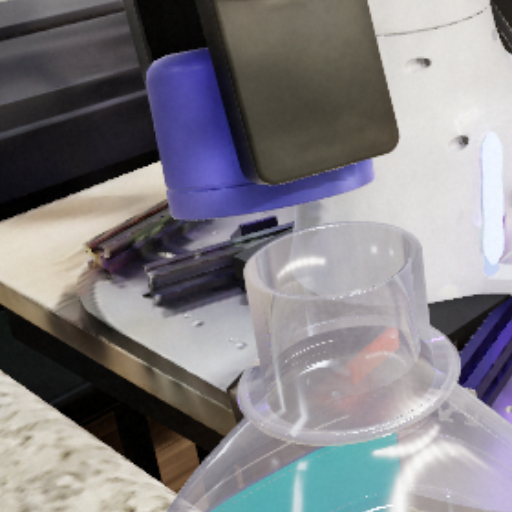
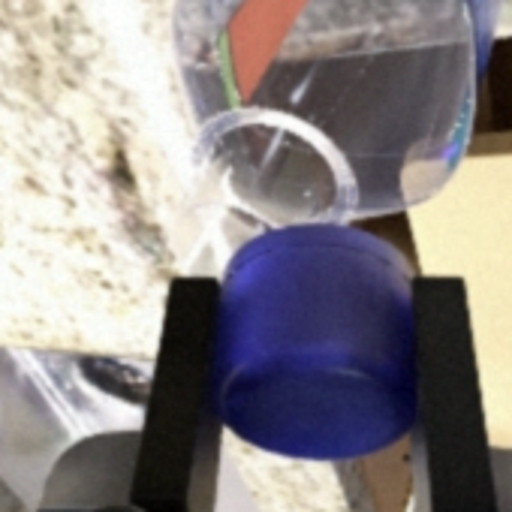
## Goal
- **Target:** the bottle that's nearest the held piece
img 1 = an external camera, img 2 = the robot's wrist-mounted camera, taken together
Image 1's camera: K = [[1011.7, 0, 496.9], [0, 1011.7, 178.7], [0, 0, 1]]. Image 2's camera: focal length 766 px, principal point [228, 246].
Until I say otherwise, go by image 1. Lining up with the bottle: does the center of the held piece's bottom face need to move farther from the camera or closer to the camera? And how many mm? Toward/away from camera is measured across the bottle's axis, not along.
closer, 14.5 mm
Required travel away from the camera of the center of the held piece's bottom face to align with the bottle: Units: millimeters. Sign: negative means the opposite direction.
-14.5
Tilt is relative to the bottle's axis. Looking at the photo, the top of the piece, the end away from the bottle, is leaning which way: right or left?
left
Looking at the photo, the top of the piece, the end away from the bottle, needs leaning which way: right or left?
right
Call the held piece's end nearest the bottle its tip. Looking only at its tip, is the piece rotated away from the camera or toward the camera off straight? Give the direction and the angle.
Toward the camera, 15°
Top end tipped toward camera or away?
away
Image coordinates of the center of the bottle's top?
[333, 258]
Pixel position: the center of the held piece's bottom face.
[275, 196]
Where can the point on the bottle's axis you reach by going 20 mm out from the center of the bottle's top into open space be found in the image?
[315, 125]
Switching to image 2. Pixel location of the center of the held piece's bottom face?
[317, 288]
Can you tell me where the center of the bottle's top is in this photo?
[234, 253]
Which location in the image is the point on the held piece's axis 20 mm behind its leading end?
[315, 398]
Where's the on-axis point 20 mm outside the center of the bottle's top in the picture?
[189, 343]
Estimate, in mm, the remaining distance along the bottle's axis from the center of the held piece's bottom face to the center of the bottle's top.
4.8 mm
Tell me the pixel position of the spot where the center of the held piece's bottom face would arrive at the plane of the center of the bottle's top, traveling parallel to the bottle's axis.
[325, 267]
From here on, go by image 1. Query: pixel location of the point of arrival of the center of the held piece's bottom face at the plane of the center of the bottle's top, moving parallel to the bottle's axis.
[280, 225]
